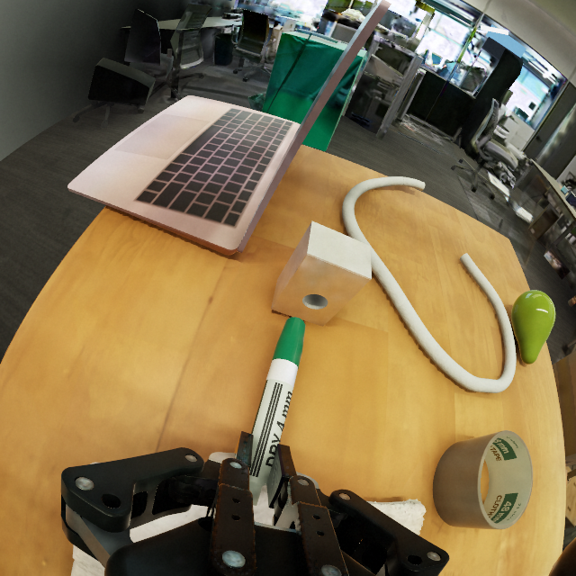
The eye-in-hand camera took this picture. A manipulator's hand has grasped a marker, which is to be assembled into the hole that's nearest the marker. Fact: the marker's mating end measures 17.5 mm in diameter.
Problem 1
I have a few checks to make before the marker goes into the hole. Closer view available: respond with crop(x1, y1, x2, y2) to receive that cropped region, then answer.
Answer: crop(220, 260, 400, 440)
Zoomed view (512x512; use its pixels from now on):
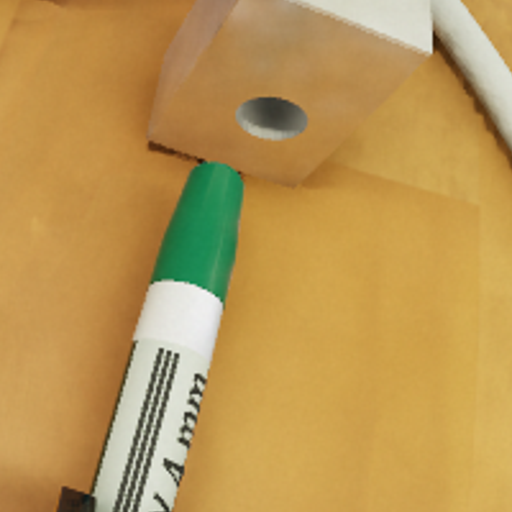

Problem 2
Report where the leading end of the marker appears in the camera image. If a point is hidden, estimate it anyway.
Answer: (218, 175)

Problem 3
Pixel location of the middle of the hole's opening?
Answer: (271, 119)

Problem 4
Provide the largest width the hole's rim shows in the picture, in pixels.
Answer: 73

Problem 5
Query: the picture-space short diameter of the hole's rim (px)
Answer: 42

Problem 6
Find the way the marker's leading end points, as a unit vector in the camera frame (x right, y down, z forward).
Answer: [0.25, -0.75, 0.62]

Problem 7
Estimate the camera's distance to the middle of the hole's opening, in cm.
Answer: 21.2 cm

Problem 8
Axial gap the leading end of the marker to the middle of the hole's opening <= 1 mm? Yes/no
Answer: no

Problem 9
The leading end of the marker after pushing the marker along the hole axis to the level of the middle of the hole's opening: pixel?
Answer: (227, 116)

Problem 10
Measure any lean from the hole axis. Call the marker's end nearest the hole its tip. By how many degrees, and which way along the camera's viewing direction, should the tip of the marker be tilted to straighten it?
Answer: 1.7° toward the camera

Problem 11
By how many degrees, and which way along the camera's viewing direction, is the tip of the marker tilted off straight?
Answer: 1.7° away from the camera

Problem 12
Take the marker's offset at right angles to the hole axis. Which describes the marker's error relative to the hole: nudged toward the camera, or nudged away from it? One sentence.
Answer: It's nudged away from the camera.

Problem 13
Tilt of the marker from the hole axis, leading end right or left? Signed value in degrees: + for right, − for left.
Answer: 5.5

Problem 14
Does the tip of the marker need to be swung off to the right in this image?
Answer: No.
